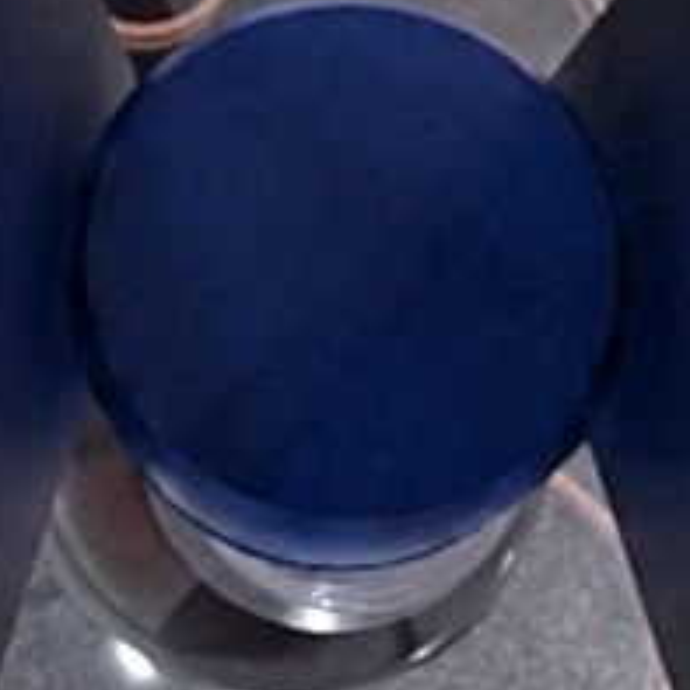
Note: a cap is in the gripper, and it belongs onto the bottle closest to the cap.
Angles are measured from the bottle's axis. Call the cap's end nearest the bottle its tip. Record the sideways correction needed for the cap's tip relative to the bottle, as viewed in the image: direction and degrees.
Left, 4°

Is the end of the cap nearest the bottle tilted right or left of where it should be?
right

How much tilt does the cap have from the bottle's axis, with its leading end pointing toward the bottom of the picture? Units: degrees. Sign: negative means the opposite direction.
+7

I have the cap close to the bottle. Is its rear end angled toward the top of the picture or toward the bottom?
Top

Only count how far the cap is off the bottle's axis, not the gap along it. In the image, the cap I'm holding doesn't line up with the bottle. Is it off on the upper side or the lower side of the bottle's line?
upper

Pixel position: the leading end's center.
[333, 325]

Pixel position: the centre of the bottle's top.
[363, 423]

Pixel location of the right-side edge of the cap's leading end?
[572, 323]

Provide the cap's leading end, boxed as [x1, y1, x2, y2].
[96, 105, 571, 572]

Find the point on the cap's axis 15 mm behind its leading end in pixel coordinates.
[346, 267]

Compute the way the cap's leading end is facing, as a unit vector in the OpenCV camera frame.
[0.01, 0.31, 0.95]

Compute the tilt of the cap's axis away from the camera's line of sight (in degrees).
12°

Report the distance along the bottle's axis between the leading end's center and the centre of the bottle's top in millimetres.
Can't tell exactly from nearly end-on: probably 5 to 16 mm. A side view would help.

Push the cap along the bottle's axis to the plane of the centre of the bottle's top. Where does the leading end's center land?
[318, 335]
